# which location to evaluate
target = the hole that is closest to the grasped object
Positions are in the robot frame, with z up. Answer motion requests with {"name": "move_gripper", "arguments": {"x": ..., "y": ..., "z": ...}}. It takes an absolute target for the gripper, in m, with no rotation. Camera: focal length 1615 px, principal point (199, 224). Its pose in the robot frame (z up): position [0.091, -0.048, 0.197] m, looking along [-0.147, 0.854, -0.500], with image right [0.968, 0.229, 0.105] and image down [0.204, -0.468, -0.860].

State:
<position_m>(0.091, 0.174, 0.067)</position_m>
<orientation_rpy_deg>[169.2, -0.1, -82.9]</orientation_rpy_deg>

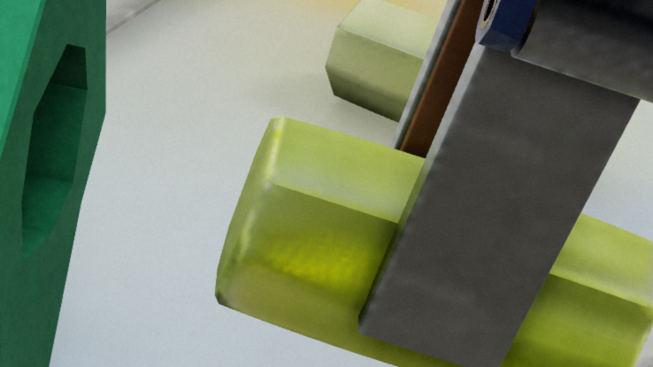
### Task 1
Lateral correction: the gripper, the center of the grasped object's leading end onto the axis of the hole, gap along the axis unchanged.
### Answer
{"name": "move_gripper", "arguments": {"x": 0.091, "y": 0.174, "z": 0.070}}
